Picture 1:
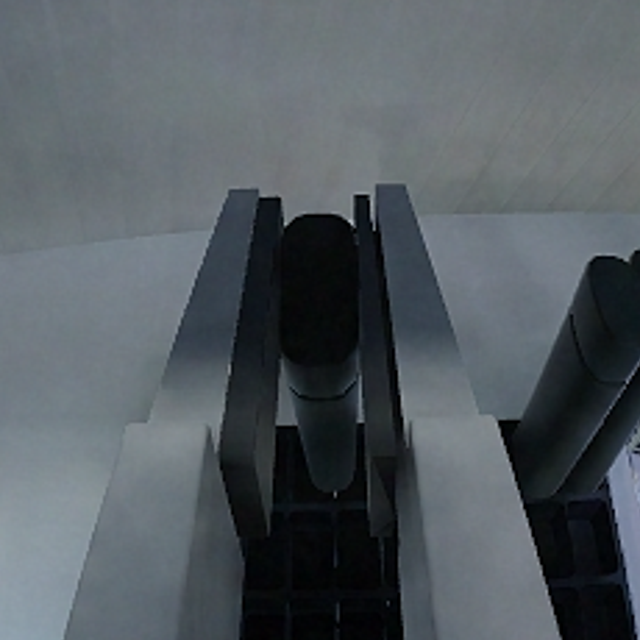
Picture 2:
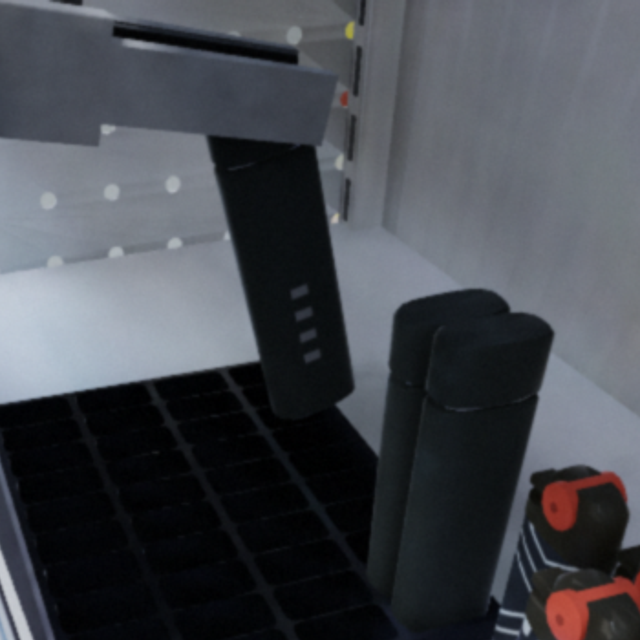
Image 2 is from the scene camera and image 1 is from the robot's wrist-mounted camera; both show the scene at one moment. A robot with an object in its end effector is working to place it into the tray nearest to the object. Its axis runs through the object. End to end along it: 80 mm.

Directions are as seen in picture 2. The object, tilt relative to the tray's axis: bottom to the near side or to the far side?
far side
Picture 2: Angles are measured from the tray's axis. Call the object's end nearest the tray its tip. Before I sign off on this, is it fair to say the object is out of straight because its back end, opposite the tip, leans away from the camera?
No
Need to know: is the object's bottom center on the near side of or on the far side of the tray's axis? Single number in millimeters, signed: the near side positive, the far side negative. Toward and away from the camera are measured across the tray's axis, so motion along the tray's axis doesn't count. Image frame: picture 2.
1
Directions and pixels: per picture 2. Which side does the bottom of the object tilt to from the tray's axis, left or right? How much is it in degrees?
right, 12°
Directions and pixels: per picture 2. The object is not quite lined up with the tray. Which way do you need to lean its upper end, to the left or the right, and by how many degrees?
To the right, 12°
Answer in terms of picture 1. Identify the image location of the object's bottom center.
(331, 447)
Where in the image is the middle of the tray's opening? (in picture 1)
(334, 465)
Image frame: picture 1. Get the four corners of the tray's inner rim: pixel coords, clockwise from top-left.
(161, 433), (510, 424), (521, 496), (151, 503)
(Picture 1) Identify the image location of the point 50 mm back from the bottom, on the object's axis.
(325, 369)
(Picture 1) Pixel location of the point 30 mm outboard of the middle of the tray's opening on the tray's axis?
(329, 401)
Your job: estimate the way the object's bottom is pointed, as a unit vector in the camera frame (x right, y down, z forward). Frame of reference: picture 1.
[-0.01, 0.33, 0.94]
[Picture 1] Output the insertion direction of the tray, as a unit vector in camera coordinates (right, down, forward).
[0.02, 0.55, 0.83]
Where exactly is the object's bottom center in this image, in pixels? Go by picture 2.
(314, 400)
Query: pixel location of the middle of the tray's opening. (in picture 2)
(321, 447)
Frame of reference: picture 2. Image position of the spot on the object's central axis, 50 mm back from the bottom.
(277, 223)
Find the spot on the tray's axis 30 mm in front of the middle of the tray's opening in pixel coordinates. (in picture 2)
(329, 347)
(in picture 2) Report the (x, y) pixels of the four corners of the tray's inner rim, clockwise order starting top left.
(224, 369), (290, 358), (445, 548), (363, 567)
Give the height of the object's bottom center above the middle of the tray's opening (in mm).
15 mm
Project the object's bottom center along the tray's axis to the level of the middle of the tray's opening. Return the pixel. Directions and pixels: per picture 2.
(310, 449)
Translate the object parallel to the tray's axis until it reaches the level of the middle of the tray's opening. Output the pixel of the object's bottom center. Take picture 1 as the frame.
(334, 476)
